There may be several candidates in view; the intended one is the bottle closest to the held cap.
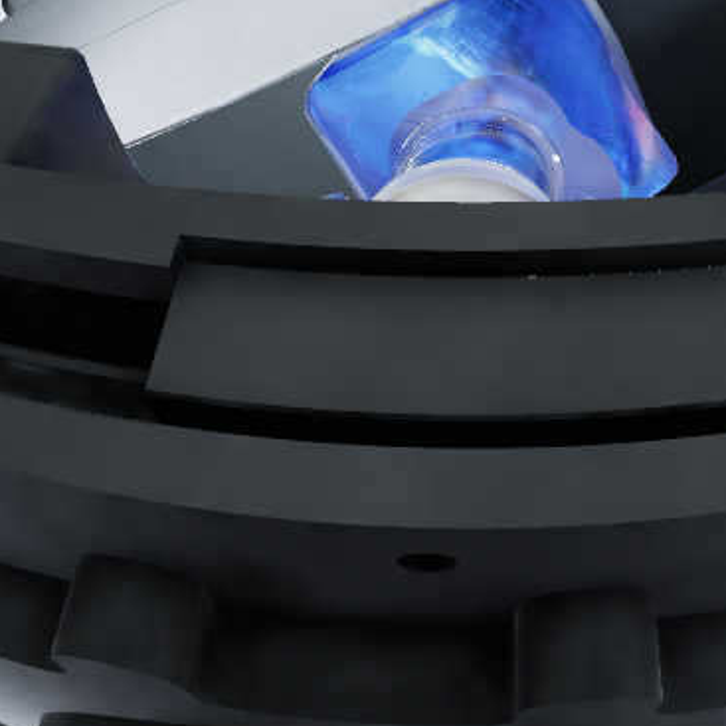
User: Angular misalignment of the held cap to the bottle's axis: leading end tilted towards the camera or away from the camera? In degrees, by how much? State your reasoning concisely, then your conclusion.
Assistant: Leading end at [460, 263]
10 mm back along its center line: [459, 274]
If it were straight, that would be at [455, 288]
The difference has a component of 13.9 px towards the camera
At about 4.82 px/mm, that's 13.9 / 4.82 = 2.9 mm
Its rear end leans asin(2.9 / 10) = 17° that way, so its leading end points away from the camera
=> Away, 17 degrees

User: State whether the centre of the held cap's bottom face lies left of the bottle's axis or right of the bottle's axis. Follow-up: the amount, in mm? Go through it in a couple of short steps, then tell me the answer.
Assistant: Leading end at [460, 263], bottle at [466, 230]
Gap along the axis ≈ 14.3 mm
Pushed straight on, it lands at [465, 231]
Its miss has a component of 0.8 px left
Scale that way ≈ 5.06 px/mm
Offset = 0.8 / 5.06 = 0.2 mm
=> Left, 0.2 mm
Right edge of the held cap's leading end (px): [569, 276]
